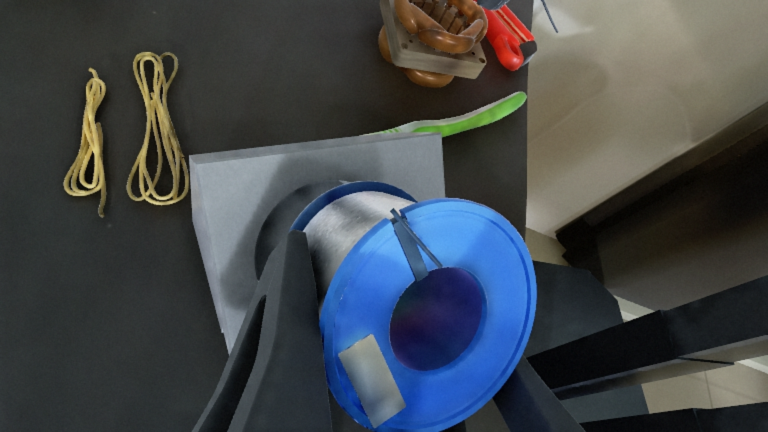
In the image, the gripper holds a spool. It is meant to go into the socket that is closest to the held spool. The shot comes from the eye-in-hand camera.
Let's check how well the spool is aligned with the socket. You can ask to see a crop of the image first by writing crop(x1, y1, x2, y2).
crop(200, 50, 520, 370)
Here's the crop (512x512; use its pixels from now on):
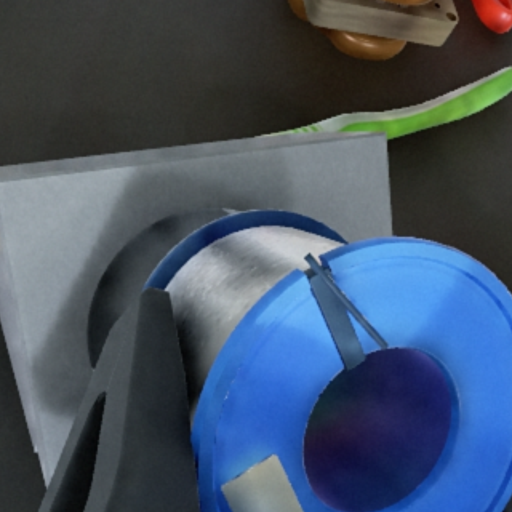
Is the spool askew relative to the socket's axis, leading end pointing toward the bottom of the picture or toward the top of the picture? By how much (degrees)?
Up, 1°
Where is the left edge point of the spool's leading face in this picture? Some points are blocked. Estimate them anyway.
[125, 360]
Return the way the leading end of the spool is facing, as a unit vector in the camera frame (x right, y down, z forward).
[-0.42, -0.18, 0.89]
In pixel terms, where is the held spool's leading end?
[260, 342]
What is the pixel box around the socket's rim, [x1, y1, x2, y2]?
[87, 207, 315, 439]
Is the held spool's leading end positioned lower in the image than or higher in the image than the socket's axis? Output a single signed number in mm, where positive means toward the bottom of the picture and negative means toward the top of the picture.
-3.0
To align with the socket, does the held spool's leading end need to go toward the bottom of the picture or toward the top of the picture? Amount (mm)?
Down, 3.0 mm
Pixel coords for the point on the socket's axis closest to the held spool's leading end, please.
[252, 360]
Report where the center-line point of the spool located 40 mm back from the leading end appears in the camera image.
[380, 431]
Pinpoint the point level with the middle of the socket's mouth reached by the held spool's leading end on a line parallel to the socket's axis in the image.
[215, 311]
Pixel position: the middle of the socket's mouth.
[209, 326]
